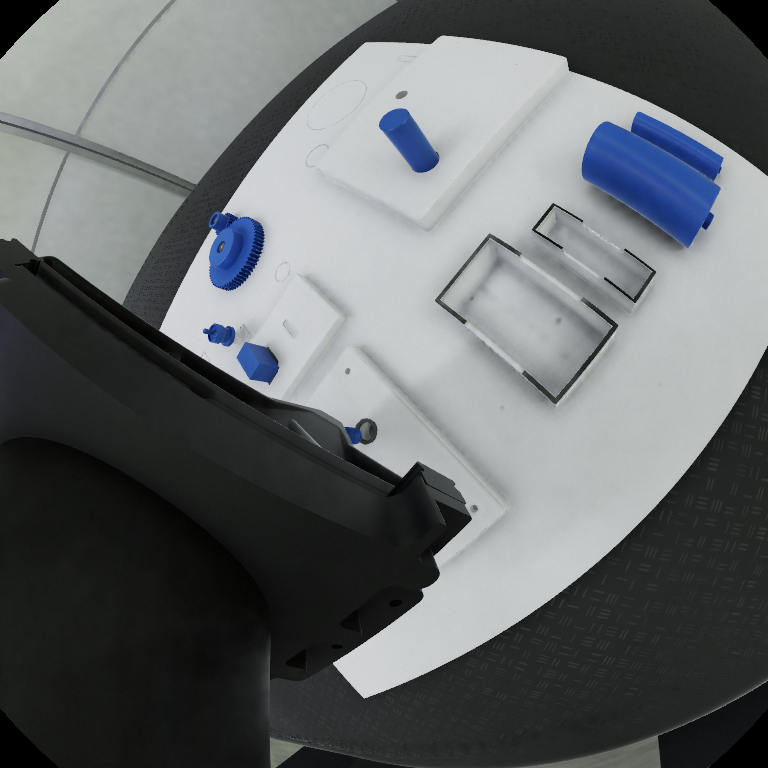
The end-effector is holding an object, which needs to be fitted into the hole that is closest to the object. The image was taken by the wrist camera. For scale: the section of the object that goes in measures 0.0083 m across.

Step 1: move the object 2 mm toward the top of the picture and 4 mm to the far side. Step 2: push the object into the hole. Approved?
No. That move goes the wrong way. Tilt the object's tail end 3 deg toward the bottom of the picture, pivoting on its leading end. Shift the object 2 mm toward the top of the picture and 4 mm to the near side. Then push it straight in.
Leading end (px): [354, 436]
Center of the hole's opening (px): [365, 431]
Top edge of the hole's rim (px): [365, 422]
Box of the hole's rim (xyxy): [358, 422, 373, 440]
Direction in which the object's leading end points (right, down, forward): [0.47, 0.15, 0.87]
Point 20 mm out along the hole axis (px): [341, 432]
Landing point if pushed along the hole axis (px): [358, 435]
